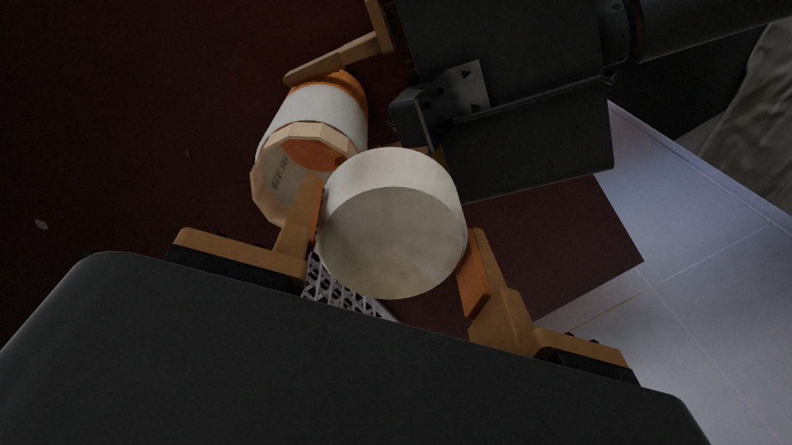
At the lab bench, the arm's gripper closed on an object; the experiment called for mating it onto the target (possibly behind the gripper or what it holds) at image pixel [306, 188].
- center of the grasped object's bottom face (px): [389, 209]
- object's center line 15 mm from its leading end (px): [391, 233]
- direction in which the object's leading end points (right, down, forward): [-0.04, -0.57, 0.82]
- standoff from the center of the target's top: 28.3 mm
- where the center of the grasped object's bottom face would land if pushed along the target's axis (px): [387, 177]
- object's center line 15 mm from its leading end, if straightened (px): [391, 230]
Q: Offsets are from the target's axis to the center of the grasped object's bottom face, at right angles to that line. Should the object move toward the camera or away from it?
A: away
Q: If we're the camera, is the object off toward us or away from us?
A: toward us
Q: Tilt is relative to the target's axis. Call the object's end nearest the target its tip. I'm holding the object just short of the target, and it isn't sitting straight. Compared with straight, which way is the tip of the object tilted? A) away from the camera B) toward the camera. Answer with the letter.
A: B
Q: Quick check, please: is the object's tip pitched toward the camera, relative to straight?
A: Yes
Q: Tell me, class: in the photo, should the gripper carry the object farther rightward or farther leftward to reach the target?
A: It should carry it farther leftward.
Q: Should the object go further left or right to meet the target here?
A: left
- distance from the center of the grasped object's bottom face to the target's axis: 35.0 mm
